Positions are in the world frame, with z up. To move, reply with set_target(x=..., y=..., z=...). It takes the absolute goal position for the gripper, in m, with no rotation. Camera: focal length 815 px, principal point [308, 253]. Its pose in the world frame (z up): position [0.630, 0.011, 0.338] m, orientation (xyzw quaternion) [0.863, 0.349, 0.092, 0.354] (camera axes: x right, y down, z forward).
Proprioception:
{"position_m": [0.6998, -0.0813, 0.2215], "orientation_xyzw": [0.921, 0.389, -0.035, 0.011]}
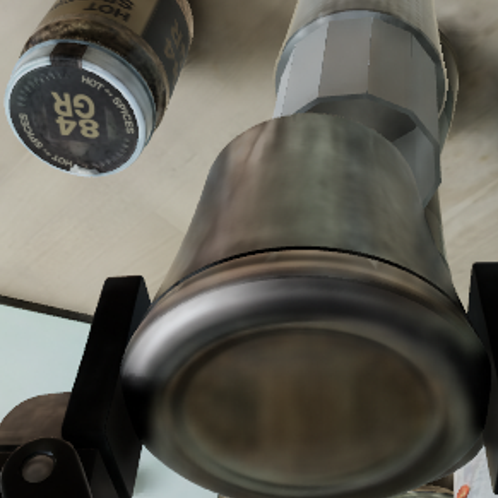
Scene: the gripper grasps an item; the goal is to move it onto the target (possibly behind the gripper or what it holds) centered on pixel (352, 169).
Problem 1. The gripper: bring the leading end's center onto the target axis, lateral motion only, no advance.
set_target(x=0.7069, y=-0.0757, z=0.2215)

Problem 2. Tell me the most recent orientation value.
[0.921, 0.389, -0.035, 0.011]
